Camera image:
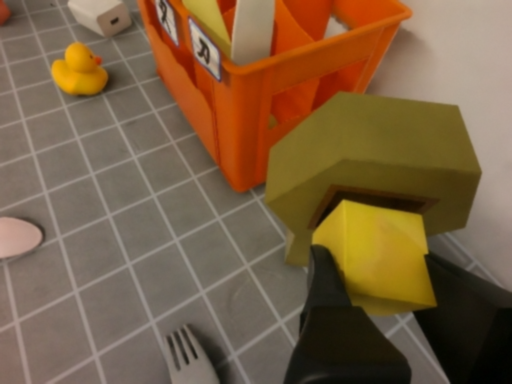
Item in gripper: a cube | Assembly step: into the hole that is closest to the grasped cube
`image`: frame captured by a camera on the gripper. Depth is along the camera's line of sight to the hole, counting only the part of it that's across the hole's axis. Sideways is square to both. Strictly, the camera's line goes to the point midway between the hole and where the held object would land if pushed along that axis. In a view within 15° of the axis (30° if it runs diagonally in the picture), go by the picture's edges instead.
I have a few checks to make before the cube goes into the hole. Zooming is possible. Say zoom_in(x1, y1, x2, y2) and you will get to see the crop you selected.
zoom_in(240, 154, 470, 384)
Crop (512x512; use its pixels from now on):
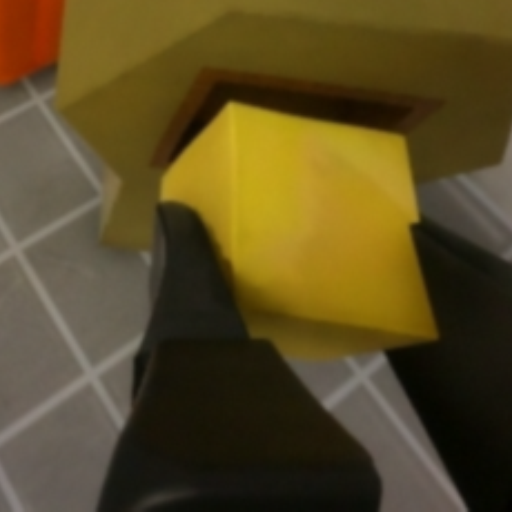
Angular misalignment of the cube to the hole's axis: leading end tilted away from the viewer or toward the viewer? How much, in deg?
away, 0.7°
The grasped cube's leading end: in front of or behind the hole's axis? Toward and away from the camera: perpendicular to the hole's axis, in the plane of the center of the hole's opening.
in front
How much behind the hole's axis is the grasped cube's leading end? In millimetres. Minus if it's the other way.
-8.4
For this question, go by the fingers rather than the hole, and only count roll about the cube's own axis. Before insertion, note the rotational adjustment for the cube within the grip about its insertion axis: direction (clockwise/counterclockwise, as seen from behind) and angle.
Counterclockwise, 9.3°
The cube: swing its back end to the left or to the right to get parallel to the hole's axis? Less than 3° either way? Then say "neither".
neither
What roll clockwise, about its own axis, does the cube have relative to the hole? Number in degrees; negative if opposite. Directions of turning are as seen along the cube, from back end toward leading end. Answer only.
+7.0
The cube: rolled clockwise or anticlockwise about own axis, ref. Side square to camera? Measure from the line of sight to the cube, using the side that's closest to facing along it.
clockwise
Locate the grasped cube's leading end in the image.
(271, 155)
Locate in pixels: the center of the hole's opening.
(277, 138)
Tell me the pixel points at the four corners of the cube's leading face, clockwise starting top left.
(229, 98), (410, 133), (302, 197), (158, 172)
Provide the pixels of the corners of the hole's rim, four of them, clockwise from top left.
(216, 80), (424, 105), (323, 182), (164, 163)
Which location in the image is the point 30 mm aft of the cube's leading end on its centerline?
(285, 309)
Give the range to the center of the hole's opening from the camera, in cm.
14.4 cm
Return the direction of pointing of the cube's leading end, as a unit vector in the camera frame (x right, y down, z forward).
[0.11, -0.86, 0.51]
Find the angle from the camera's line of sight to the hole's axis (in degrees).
64.6°
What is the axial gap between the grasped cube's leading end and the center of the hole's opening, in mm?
7.6 mm
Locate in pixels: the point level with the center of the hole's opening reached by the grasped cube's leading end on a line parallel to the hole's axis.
(268, 121)
